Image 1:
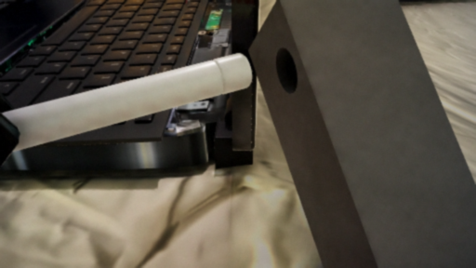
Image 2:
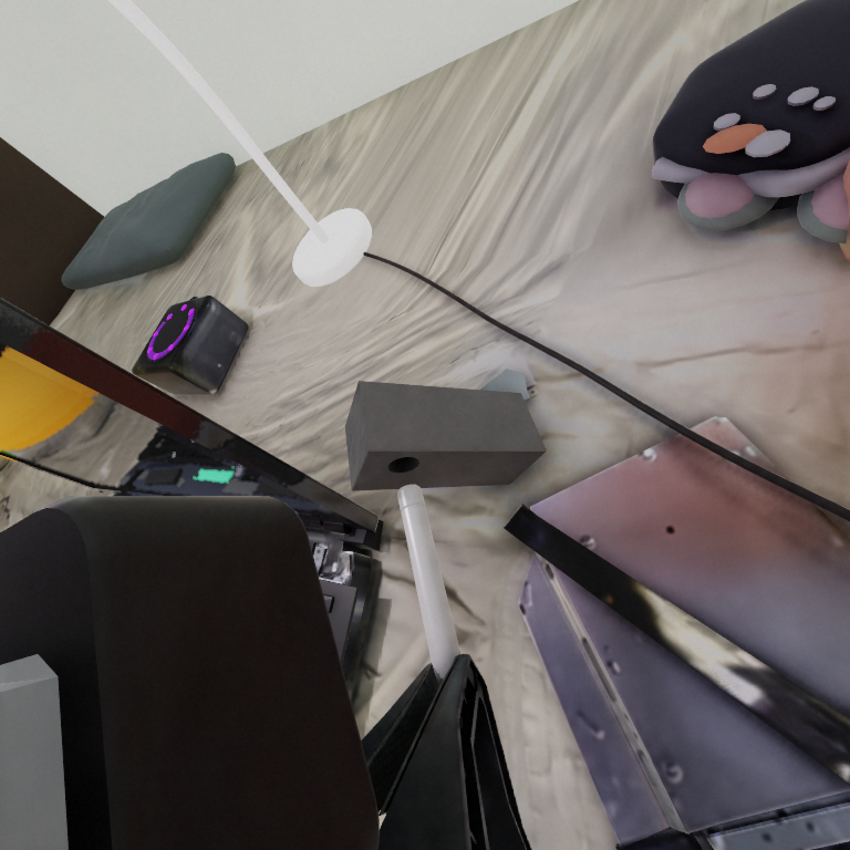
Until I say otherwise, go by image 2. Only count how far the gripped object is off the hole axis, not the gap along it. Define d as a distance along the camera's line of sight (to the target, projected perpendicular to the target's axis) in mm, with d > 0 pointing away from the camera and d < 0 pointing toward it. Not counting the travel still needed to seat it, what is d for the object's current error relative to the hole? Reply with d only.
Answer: -5.0
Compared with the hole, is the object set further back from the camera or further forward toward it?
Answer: Further forward
